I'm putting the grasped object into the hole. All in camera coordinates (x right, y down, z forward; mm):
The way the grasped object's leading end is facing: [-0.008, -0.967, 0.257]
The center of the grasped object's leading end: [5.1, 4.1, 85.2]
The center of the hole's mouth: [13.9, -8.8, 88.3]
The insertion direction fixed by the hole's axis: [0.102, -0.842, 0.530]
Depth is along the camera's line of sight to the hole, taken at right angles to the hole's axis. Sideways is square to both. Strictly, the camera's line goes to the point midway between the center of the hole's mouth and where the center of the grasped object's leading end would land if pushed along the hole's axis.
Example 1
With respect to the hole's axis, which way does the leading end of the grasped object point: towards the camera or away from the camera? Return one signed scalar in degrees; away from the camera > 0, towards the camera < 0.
-18
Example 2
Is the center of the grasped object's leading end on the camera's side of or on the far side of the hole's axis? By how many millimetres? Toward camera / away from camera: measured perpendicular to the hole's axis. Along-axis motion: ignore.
far side, 3.9 mm
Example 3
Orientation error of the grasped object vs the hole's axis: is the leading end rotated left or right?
left
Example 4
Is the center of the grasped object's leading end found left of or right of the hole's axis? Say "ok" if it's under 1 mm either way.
left
